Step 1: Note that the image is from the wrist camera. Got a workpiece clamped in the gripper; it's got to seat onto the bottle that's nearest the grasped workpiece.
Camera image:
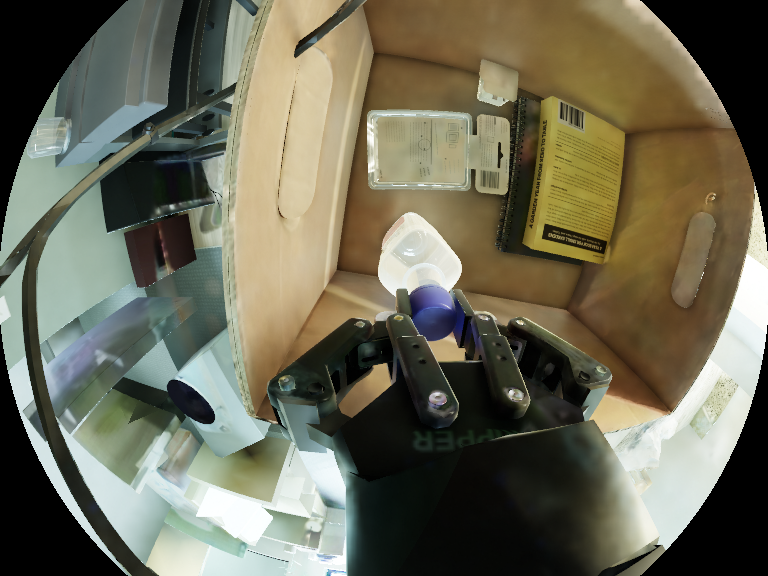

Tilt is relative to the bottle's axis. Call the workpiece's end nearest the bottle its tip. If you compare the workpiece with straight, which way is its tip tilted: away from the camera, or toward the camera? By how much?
Toward the camera, 8 degrees
